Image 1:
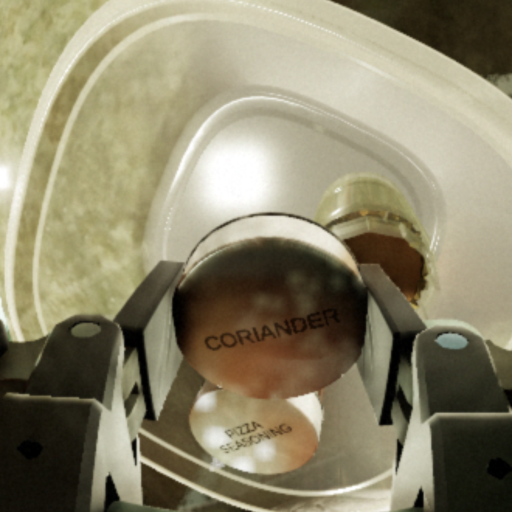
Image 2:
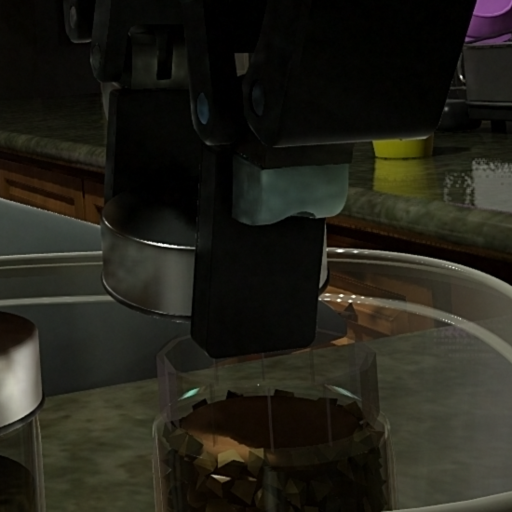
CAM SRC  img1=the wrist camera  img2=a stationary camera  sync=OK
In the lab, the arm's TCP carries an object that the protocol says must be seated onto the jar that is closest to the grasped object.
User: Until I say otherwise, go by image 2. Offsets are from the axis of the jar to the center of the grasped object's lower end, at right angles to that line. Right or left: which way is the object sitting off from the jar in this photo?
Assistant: left

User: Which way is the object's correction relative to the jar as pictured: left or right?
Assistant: Right

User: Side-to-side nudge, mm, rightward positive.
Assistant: 8.2 mm

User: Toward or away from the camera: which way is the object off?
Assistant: Away from the camera

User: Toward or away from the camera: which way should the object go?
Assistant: Toward the camera

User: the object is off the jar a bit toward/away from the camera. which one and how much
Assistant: away, 22.9 mm

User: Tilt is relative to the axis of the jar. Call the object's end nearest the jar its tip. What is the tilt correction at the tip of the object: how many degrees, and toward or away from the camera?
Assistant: 11° toward the camera
